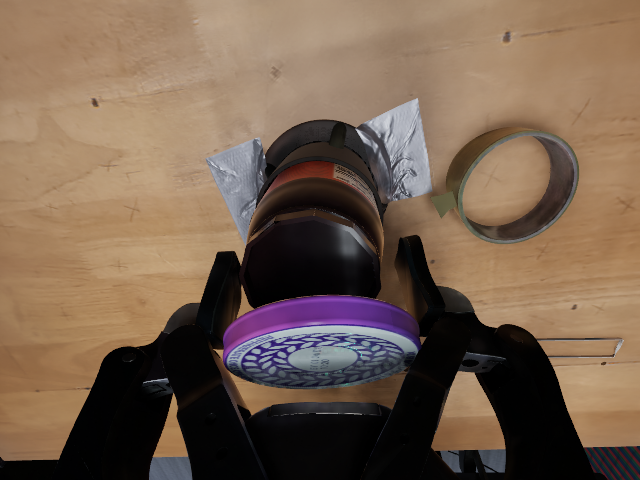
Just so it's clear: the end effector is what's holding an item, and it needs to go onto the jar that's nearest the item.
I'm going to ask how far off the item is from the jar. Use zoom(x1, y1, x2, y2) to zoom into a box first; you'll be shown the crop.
zoom(70, 110, 440, 480)
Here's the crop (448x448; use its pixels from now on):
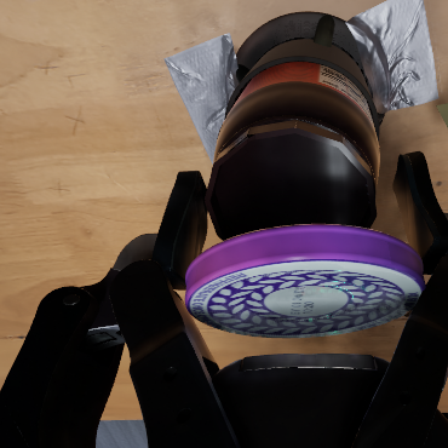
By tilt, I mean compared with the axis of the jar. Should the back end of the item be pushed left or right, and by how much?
Left, 8°
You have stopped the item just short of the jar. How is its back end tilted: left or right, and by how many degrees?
Right, 8°
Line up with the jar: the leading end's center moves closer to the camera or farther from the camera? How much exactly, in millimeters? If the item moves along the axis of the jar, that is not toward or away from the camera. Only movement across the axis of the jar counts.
5.7 mm closer
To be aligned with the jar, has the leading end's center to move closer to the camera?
Yes
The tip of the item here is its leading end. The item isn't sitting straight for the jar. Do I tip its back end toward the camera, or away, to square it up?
Toward
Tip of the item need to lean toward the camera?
No
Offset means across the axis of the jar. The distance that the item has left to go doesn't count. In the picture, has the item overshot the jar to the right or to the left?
It has overshot to the right.
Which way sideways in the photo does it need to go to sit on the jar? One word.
left
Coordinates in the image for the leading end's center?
(305, 280)
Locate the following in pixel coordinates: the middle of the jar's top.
(290, 207)
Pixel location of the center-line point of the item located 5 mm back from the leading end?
(305, 297)
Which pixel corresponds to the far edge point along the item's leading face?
(293, 315)
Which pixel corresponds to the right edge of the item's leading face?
(417, 277)
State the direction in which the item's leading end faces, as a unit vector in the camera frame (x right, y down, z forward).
[-0.05, -0.78, 0.63]
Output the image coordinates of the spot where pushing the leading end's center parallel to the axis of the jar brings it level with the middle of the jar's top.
(308, 223)
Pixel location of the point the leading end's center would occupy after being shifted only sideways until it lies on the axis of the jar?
(281, 262)
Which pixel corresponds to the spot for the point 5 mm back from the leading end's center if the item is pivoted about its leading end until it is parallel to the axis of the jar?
(304, 293)
